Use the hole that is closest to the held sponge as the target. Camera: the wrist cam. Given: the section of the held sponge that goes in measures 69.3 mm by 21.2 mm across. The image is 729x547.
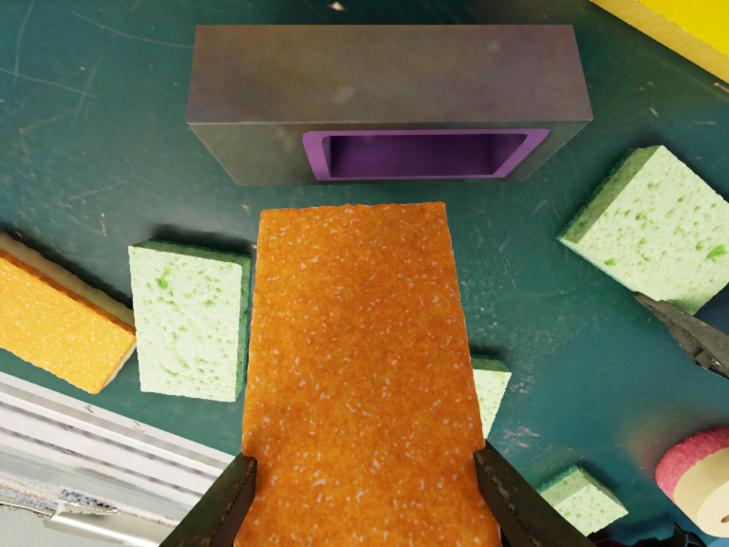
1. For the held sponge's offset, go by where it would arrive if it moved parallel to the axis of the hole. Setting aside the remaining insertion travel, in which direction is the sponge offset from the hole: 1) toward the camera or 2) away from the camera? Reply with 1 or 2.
2
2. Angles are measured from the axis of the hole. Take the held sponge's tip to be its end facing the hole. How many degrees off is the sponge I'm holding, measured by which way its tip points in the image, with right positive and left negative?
-1.9°
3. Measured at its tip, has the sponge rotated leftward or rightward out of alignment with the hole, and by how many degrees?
Leftward, 1.9°
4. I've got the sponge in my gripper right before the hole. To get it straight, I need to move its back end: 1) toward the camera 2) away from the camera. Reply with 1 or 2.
2
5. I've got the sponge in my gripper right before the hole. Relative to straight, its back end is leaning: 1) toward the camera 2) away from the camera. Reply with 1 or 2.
1
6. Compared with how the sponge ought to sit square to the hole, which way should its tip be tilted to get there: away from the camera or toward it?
Toward it
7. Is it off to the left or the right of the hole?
left
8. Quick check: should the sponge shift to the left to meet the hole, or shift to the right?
It should shift to the right.
